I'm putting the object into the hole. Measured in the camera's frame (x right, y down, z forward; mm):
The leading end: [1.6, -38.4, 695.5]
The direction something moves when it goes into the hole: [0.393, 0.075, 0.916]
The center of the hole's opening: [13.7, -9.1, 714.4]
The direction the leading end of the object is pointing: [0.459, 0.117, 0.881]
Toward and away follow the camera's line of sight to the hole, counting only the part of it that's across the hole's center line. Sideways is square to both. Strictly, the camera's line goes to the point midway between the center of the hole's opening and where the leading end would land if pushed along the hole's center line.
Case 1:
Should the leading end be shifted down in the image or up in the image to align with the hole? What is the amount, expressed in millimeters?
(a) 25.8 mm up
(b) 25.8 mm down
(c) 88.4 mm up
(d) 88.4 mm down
b
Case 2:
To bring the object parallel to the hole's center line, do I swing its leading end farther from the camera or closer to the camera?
farther
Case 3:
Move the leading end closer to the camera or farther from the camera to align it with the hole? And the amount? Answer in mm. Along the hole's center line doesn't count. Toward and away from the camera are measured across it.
closer, 10.7 mm
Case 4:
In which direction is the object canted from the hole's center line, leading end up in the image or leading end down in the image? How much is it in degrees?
down, 1°
